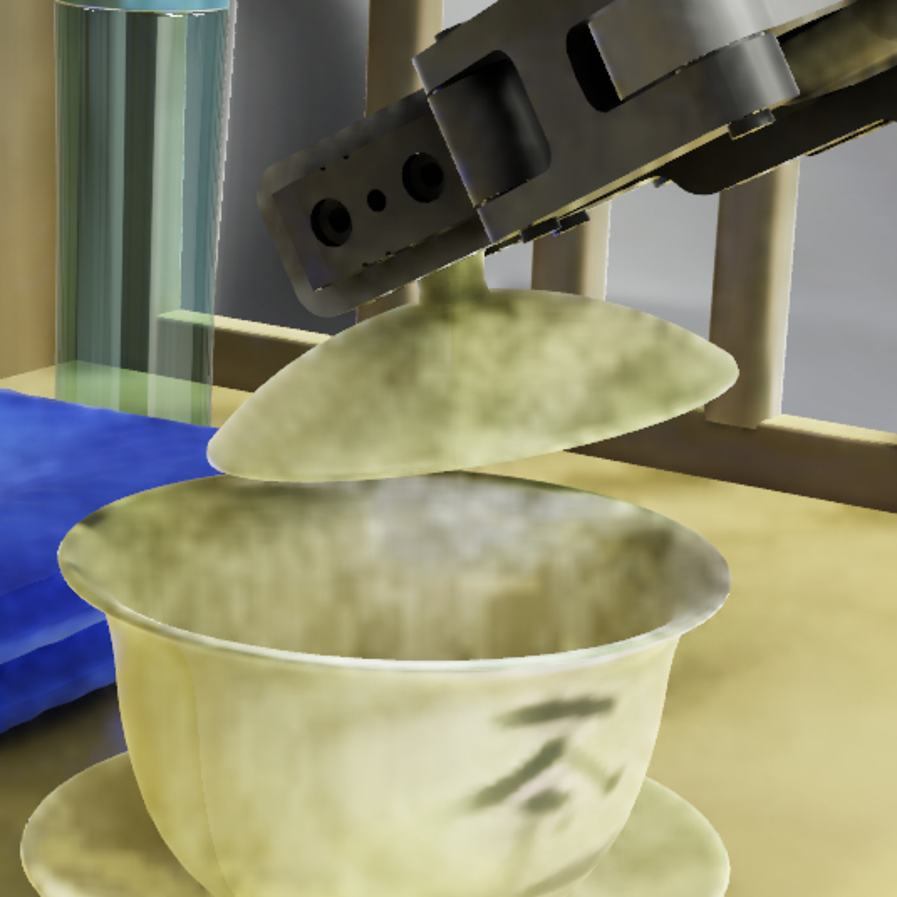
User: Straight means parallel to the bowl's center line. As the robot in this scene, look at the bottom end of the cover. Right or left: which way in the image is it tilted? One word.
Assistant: right
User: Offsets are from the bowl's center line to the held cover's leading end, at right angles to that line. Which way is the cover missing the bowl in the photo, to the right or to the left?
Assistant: It's missing it to the right.
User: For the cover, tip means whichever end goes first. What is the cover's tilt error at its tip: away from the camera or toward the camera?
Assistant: The tip is off by 2° toward the camera.
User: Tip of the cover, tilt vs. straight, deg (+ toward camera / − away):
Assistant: 2°
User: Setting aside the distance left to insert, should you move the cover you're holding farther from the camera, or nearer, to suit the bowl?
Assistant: Nearer
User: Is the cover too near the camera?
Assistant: No
